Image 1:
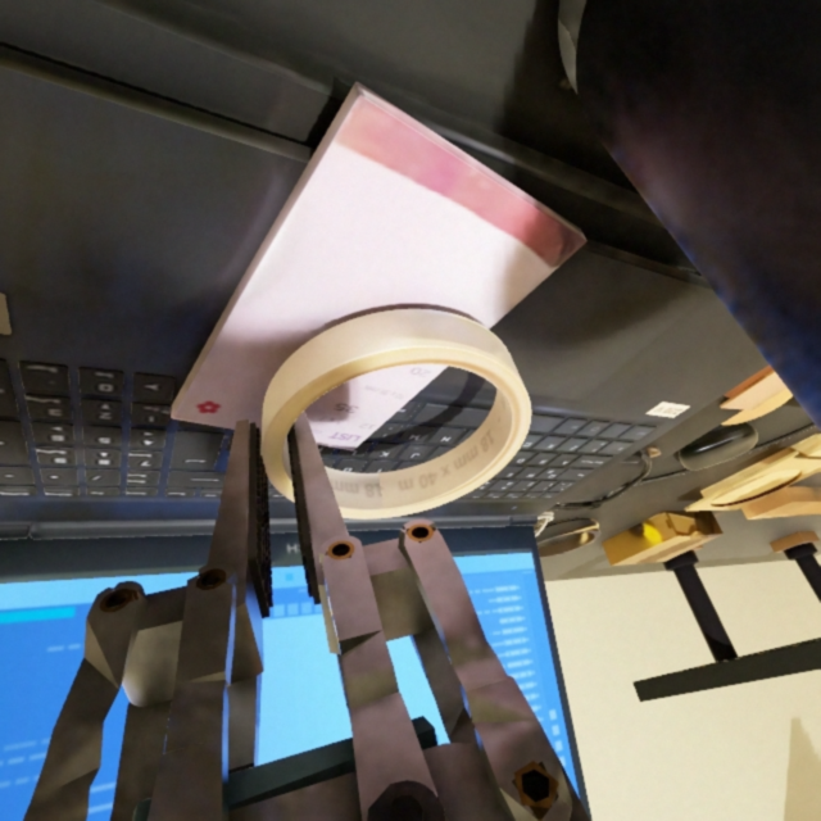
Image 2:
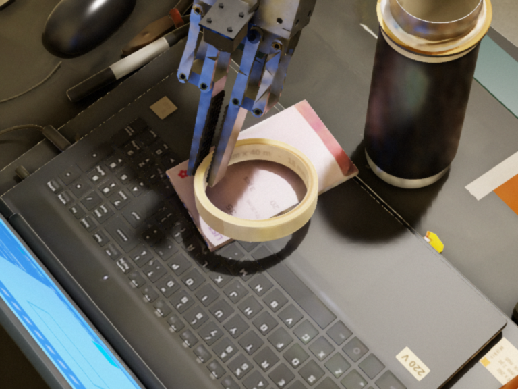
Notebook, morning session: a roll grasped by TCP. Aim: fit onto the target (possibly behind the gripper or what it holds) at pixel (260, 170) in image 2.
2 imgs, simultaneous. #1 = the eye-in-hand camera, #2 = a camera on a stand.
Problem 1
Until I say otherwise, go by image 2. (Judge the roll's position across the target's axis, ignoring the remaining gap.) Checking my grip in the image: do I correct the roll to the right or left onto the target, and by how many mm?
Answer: Right, 6 mm
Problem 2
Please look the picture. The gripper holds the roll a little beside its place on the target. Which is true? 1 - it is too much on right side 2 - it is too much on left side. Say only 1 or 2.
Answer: 2
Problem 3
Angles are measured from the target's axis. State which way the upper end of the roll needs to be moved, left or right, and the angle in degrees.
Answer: Left, 4 degrees
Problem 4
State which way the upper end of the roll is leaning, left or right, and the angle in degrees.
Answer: Right, 4 degrees
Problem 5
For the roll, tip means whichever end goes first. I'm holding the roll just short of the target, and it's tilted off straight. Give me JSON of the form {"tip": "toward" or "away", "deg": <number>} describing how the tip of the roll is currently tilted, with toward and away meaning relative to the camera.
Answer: {"tip": "toward", "deg": 10}
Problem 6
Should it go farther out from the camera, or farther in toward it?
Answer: Farther out from the camera, 30 mm.
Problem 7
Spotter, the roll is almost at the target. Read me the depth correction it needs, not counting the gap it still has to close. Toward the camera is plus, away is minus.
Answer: -30 mm
